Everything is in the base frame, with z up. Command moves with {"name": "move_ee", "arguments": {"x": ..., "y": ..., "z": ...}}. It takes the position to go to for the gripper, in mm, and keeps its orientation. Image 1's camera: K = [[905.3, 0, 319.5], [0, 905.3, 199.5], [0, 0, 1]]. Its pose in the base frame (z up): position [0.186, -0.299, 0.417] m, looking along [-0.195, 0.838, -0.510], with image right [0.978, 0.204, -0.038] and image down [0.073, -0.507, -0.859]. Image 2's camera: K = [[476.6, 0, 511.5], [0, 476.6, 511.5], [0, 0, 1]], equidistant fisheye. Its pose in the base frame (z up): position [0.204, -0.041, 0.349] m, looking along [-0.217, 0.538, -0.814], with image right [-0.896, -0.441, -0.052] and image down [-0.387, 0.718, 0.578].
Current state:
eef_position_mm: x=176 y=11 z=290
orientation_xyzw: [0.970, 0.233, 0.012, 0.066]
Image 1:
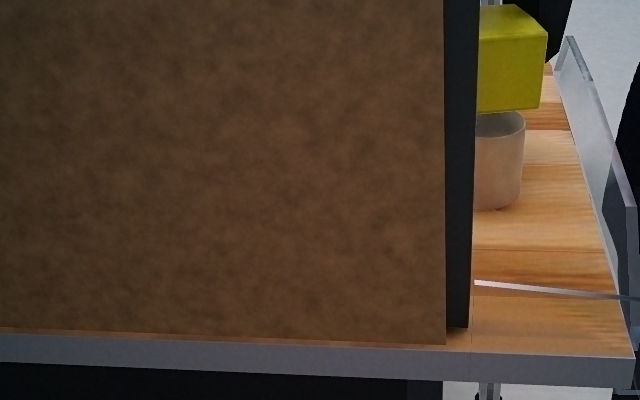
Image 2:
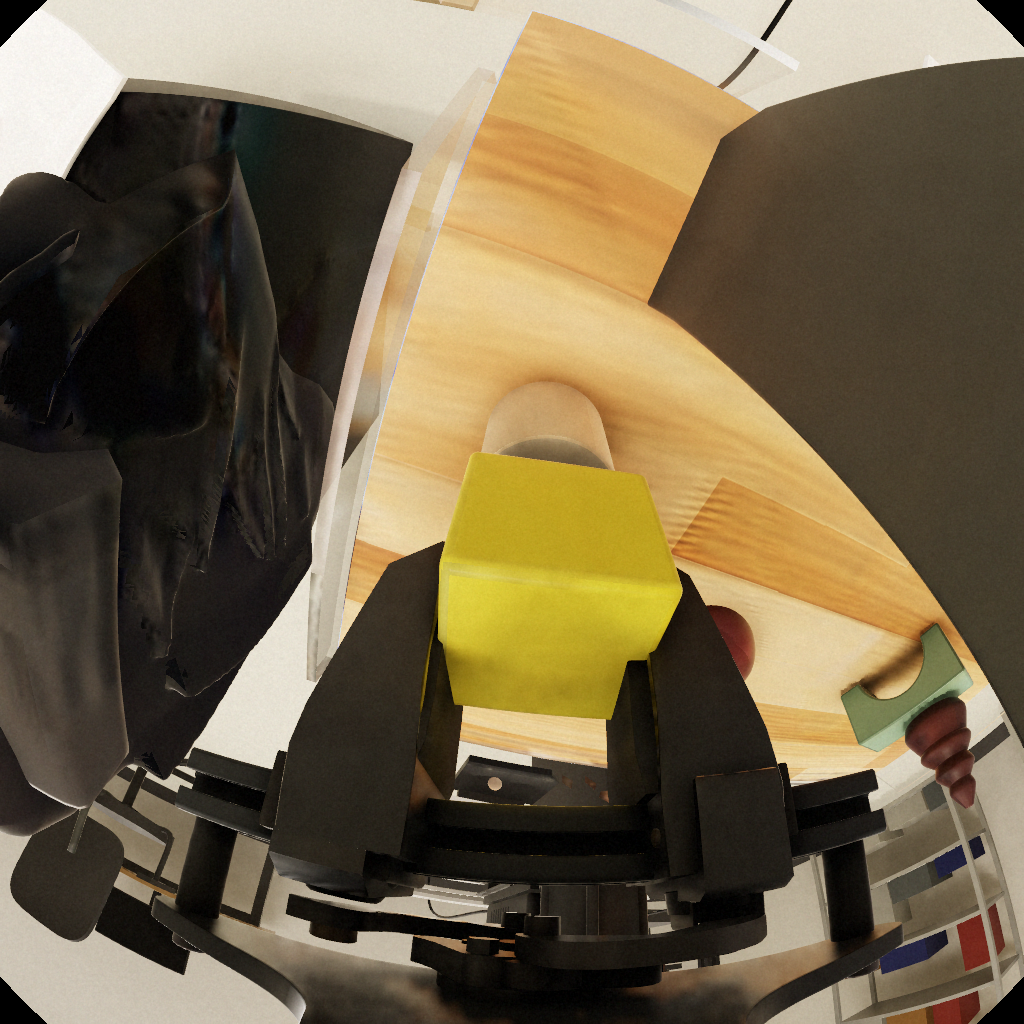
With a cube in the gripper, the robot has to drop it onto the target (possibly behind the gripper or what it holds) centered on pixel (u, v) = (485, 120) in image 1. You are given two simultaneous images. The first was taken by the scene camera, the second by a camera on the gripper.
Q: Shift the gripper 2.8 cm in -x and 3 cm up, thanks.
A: {"name": "move_ee", "arguments": {"x": 148, "y": 11, "z": 320}}
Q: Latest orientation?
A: [0.970, 0.233, 0.012, 0.066]
